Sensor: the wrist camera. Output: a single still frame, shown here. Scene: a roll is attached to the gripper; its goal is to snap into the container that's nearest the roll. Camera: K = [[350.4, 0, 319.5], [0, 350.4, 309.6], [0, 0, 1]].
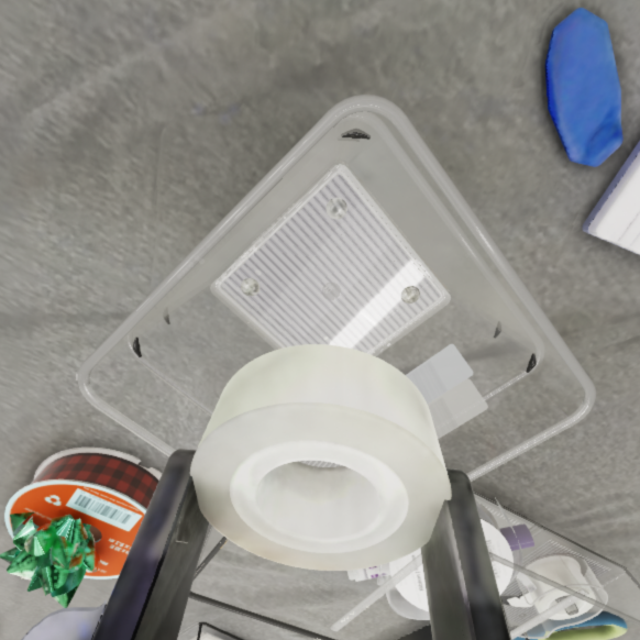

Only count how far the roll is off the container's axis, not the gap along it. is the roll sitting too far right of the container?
no
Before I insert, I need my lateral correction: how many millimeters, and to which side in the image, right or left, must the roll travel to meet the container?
5 mm, right
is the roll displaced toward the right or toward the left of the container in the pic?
toward the left
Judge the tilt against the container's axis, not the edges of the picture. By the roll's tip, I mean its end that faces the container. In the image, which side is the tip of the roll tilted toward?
Right
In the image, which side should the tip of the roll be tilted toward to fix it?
Left
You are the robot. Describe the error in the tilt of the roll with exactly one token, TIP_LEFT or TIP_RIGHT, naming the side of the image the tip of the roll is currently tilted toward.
TIP_RIGHT
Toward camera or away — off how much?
6 mm away from the camera.
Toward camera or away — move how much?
6 mm toward the camera.
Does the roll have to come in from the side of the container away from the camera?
Yes
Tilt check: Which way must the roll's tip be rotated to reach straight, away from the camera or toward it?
The tip must be rotated 4° away from the camera.
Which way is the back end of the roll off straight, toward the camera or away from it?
Away from the camera, by 4°.
